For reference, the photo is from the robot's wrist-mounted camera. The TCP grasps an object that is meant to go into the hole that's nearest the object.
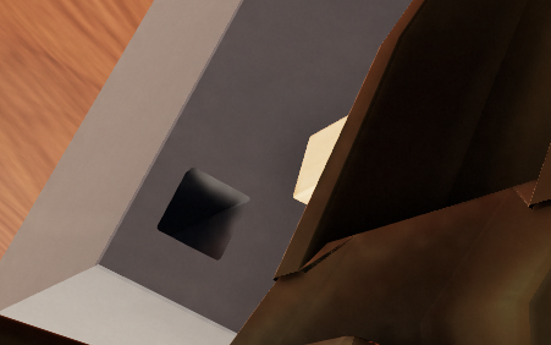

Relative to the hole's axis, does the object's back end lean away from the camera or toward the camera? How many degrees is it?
Away, 2°

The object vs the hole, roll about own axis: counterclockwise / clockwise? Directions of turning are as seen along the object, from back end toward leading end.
Counterclockwise

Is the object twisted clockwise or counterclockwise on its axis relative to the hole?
Counterclockwise

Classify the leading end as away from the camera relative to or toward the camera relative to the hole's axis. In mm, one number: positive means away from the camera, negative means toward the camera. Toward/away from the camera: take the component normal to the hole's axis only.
0.3

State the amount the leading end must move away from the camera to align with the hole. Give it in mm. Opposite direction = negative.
-0.3

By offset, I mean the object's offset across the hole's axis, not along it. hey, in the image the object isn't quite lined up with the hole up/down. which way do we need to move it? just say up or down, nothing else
up

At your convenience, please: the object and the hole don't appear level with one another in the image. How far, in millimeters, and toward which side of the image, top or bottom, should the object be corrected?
Toward the top, 2.1 mm
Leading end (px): (332, 179)
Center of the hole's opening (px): (204, 213)
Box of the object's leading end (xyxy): [290, 135, 372, 223]
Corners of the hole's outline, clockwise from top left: (189, 164), (251, 197), (219, 261), (155, 228)
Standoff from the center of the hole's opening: 26.8 mm
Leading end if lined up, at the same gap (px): (319, 158)
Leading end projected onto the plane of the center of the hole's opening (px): (215, 231)
